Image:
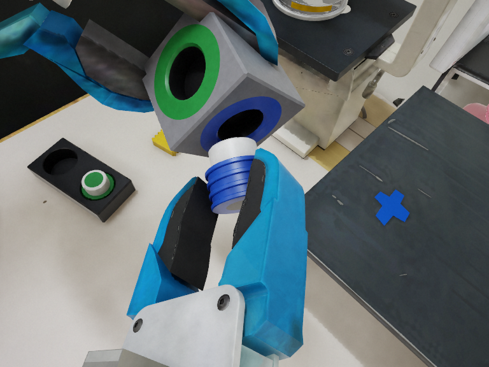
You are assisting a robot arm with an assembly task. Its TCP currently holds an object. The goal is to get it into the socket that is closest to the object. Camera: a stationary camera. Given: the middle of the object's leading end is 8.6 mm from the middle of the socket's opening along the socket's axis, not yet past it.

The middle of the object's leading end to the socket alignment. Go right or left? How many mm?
right, 11 mm
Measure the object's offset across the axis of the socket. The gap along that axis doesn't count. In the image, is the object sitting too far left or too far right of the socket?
Left
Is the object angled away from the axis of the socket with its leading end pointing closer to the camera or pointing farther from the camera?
closer
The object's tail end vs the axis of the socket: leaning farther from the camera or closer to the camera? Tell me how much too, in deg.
farther, 4°
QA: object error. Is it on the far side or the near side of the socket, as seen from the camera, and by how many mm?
Far side, 2 mm
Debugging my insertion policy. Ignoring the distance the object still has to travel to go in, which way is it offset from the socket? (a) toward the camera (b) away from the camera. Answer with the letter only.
b
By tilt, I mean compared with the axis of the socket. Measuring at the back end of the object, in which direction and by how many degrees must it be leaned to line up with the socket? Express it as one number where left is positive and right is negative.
-12°
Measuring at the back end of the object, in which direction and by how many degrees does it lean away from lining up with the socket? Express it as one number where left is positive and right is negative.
+12°
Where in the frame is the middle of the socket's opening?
(241, 128)
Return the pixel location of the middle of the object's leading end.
(232, 147)
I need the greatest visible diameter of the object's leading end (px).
49 px
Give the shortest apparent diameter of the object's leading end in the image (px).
19 px
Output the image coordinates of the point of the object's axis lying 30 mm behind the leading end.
(241, 190)
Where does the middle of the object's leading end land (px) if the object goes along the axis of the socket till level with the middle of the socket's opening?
(226, 137)
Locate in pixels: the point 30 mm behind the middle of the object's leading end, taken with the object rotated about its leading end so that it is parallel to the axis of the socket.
(250, 186)
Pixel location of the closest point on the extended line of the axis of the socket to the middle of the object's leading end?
(247, 138)
